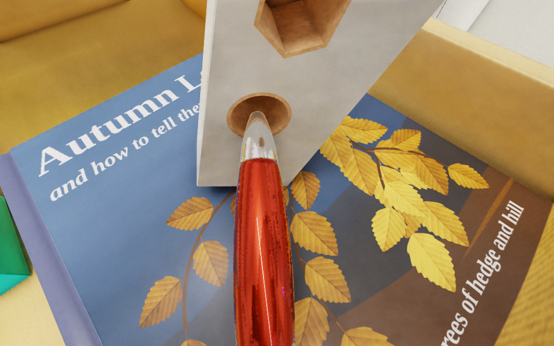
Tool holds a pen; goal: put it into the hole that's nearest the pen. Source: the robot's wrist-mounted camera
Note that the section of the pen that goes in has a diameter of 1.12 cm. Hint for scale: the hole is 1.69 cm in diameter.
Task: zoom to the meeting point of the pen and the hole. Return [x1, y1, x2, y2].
[150, 40, 360, 250]
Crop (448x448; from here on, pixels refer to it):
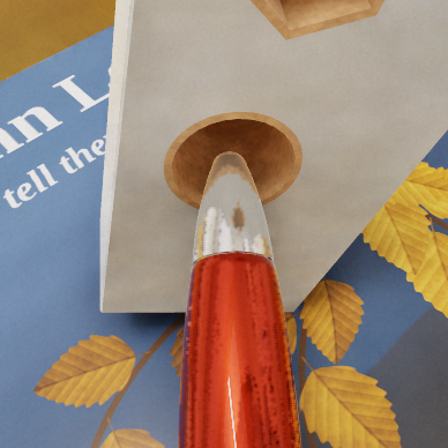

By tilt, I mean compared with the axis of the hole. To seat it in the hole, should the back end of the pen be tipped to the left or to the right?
right

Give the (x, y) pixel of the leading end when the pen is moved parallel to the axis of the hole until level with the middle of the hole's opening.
(228, 155)

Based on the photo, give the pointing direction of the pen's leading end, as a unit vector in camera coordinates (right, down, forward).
[-0.06, -0.95, 0.30]

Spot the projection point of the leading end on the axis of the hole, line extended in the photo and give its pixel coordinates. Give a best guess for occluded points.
(235, 172)

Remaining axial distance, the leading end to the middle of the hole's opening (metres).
0.001 m

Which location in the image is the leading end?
(229, 158)

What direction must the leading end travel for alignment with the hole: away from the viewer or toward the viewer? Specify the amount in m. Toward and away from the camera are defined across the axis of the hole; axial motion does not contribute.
0.003 m away

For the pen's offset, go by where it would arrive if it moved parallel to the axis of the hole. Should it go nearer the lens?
No

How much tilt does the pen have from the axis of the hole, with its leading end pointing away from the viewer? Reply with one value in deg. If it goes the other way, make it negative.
-11

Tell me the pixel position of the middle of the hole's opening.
(234, 169)
